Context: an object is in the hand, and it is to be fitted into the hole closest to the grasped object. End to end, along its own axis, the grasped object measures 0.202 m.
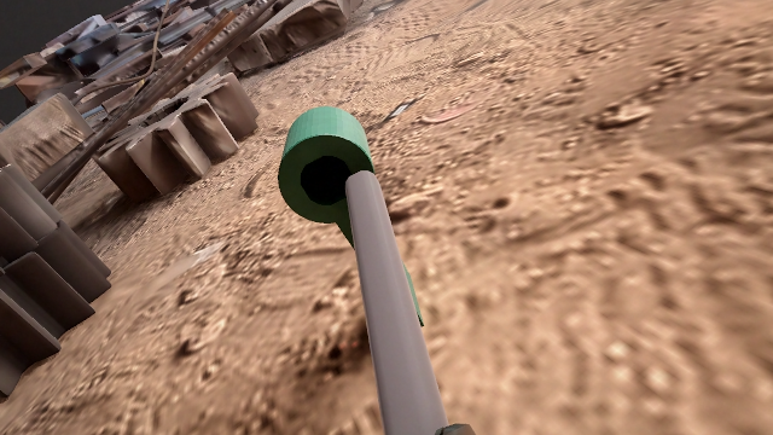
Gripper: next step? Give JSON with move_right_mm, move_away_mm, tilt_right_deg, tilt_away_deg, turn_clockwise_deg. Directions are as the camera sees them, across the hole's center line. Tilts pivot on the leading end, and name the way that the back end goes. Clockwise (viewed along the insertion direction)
{"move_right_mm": -10.2, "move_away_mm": 1.4, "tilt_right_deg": -2, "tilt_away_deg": -6, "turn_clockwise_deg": 0}
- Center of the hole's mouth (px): [327, 181]
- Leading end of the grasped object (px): [362, 186]
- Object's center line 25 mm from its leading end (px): [373, 235]
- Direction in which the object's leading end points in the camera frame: [-0.15, -0.53, 0.84]
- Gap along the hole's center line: 9.2 mm
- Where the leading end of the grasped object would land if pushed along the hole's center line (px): [360, 174]
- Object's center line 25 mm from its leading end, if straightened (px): [369, 226]
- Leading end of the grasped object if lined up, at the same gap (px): [327, 193]
